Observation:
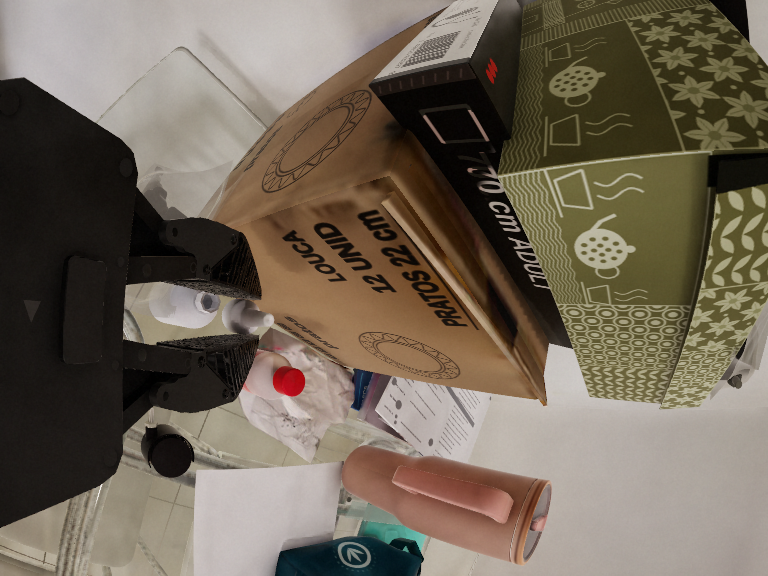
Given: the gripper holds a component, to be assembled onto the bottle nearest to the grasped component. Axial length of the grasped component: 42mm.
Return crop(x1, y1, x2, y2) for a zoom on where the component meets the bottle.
crop(130, 230, 270, 370)
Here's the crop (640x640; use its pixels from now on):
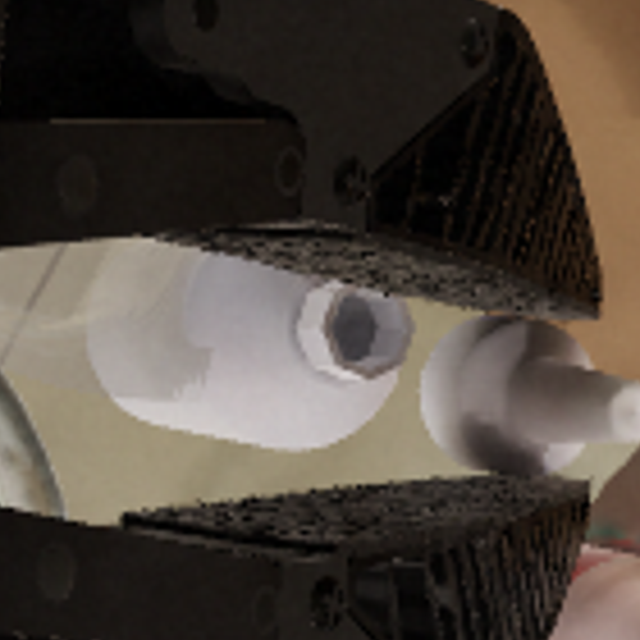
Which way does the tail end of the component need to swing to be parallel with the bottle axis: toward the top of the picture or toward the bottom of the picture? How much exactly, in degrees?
Up, 1.0°
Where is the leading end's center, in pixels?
(488, 393)
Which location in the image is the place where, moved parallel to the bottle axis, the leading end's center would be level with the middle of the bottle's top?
(384, 386)
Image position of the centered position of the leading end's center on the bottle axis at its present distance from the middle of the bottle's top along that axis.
(470, 326)
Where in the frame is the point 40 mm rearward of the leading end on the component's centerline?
(627, 410)
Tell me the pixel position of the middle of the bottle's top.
(368, 328)
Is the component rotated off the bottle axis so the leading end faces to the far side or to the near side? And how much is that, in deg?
Far side, 4.5°
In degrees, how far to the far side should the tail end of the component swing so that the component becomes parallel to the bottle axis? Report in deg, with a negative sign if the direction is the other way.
4.5
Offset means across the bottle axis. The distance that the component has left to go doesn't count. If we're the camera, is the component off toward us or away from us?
away from us
